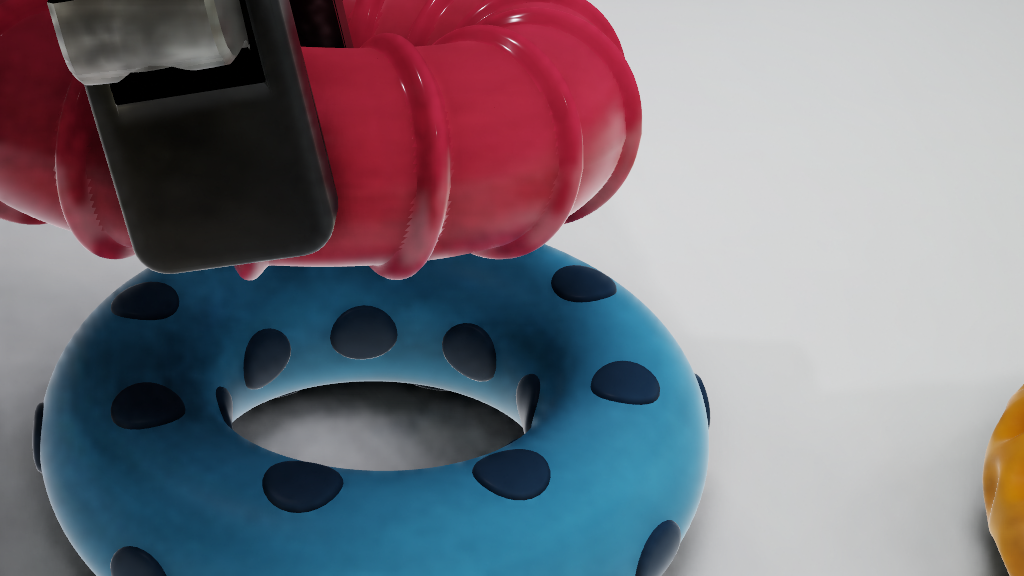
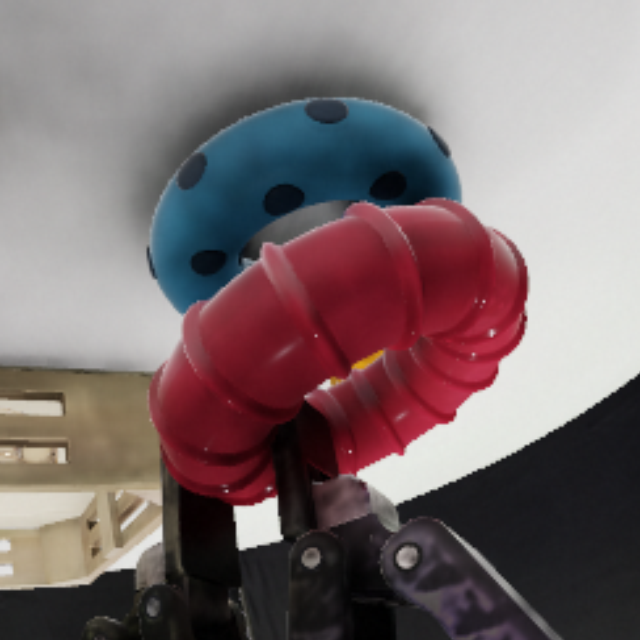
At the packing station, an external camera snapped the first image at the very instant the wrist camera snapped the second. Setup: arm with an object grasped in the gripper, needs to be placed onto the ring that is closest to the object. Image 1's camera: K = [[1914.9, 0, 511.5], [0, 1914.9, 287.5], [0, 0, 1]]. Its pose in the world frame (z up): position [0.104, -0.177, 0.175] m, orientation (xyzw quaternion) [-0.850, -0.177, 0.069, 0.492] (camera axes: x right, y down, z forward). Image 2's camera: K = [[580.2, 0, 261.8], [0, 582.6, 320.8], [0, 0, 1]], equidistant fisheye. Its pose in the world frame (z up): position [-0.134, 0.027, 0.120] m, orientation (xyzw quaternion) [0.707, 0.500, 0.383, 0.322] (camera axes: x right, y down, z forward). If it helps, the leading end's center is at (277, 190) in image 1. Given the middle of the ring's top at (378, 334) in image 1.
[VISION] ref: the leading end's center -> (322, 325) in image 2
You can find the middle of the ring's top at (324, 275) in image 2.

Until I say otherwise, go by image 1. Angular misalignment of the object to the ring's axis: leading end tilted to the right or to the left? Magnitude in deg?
Left, 3°

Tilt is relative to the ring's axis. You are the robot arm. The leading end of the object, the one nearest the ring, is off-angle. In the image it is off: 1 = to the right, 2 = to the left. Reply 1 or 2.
2

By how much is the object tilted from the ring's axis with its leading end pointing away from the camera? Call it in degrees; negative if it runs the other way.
-11

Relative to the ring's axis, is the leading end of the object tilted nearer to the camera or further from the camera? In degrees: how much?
Nearer, 11°
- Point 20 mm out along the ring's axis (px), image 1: (381, 211)
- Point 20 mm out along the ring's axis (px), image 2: (344, 334)
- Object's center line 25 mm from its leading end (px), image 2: (370, 408)
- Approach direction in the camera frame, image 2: [-0.22, -0.84, 0.50]
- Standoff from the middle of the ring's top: 22.6 mm
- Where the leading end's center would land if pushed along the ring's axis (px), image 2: (299, 254)
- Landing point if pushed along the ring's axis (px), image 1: (278, 330)

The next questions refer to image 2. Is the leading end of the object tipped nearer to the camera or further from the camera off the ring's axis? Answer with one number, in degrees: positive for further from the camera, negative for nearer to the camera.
2

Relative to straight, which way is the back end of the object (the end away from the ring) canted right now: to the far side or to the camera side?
Camera side
